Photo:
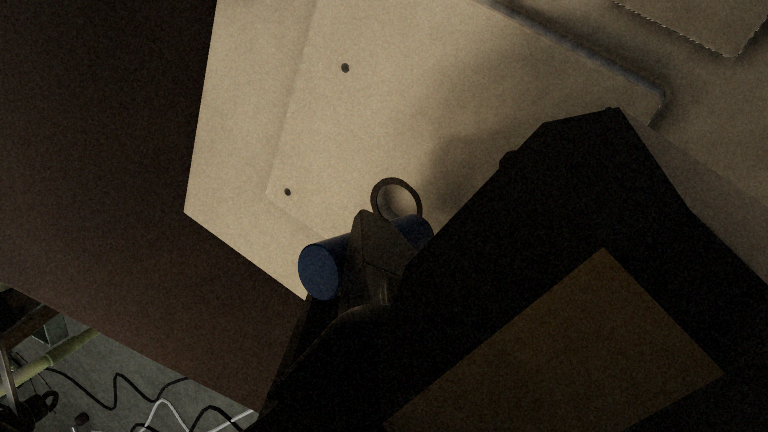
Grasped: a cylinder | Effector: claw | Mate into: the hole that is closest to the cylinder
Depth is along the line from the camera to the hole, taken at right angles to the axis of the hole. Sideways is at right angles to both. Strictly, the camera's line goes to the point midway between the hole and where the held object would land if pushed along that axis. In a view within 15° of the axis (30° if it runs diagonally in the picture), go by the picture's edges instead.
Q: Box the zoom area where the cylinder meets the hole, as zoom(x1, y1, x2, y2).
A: zoom(260, 162, 530, 432)
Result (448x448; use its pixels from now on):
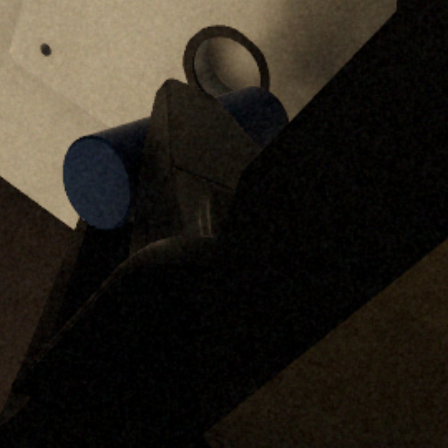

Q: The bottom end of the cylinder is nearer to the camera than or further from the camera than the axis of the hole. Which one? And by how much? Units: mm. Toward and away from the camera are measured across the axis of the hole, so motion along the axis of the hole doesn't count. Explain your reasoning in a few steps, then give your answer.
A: Leading end at [257, 124], hole at [225, 73]
Gap along the axis ≈ 12.7 mm
Pushed straight in, it lands at [283, 99]
Its miss has a component of 25.3 px nearer to the camera
Scale that way ≈ 3.68 px/mm
Offset = 25.3 / 3.68 = 6.9 mm
Final answer: 6.9 mm nearer

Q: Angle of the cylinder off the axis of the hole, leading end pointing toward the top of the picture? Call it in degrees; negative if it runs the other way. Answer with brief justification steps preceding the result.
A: Leading end at [257, 124]
30 mm back along its center line: [167, 157]
If it were straight, that would be at [185, 194]
The difference has a component of 39.8 px toward the top of the picture
At about 5.53 px/mm, that's 39.8 / 5.53 = 7.2 mm
Its rear end leans asin(7.2 / 30) = 14° that way, so its leading end points toward the bottom of the picture
Final answer: -14
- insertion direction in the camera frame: [0.48, -0.40, 0.78]
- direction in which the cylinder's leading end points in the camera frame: [0.59, -0.17, 0.79]
